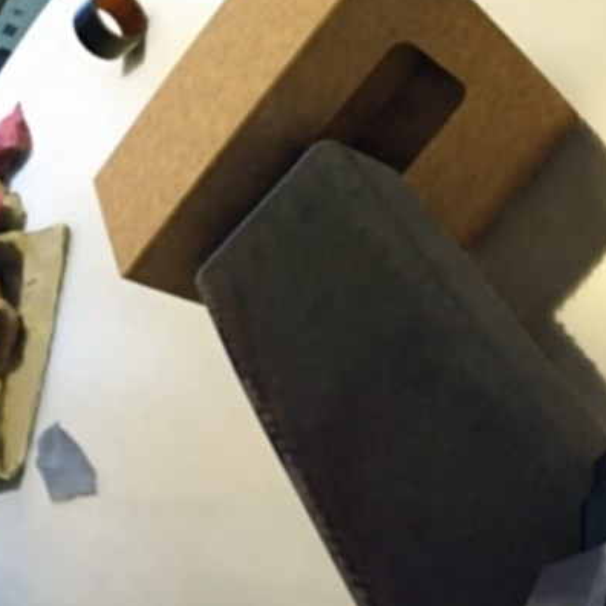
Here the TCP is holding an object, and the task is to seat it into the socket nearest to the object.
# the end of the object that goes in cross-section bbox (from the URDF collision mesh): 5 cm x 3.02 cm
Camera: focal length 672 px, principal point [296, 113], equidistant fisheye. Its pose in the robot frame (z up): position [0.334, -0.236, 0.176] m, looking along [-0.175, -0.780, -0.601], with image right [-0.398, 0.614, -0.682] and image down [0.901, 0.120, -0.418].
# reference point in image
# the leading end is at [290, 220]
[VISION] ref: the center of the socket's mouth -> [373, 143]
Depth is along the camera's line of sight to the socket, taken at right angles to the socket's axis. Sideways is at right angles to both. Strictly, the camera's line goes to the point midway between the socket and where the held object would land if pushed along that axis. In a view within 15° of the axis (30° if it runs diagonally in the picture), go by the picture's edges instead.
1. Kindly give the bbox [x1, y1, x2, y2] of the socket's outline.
[264, 30, 472, 239]

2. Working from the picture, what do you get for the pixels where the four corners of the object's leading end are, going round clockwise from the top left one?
[315, 130], [387, 166], [269, 292], [190, 273]

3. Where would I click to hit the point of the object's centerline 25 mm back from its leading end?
[338, 298]

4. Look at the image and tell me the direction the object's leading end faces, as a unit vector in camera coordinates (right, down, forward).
[-0.42, -0.58, 0.70]

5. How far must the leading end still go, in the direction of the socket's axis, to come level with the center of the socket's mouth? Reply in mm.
4.4 mm

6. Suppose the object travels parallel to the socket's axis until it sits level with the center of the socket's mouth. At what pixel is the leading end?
[283, 209]

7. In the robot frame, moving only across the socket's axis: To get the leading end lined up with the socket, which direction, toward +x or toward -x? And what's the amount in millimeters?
23.3 mm -x

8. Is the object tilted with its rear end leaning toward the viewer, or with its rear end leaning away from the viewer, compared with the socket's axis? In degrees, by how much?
7 deg away

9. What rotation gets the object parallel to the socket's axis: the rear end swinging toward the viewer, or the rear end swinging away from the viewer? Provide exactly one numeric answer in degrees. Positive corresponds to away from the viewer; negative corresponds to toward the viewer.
-7

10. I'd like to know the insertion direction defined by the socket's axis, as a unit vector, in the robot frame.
[-0.42, -0.91, 0.00]

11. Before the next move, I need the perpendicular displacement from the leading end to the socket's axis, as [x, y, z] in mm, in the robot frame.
[-23.3, 10.6, -9.0]

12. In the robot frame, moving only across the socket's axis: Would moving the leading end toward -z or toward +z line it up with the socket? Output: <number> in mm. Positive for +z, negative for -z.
-9.0

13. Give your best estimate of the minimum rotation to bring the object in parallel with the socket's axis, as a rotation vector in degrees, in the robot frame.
[6, -3, 4]
